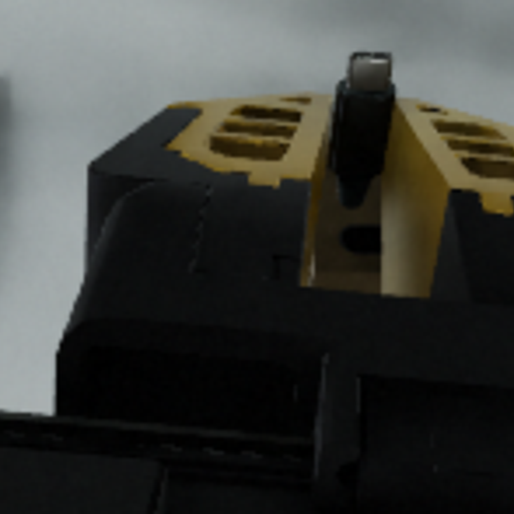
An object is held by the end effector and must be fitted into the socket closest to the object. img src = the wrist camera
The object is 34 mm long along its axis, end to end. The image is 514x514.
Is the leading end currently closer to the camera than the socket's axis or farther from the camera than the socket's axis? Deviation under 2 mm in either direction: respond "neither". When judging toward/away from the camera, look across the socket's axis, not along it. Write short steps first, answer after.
Leading end at (351,200), socket at (371,239)
Gap along the axis ≈ 12.5 mm
Pushed straight in, it lands at (344,250)
Its miss has a component of 15.3 px closer to the camera
Scale that way ≈ 3.73 px/mm
Offset = 15.3 / 3.73 = 4.1 mm
So: Closer
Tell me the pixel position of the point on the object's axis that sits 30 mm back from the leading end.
(369,74)
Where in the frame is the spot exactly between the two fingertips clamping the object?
(360,129)
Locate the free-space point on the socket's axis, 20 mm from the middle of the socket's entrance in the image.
(383,160)
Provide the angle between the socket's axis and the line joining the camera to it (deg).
46°
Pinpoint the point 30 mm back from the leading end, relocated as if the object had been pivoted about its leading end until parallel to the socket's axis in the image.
(369,71)
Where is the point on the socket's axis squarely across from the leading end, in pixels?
(378,190)
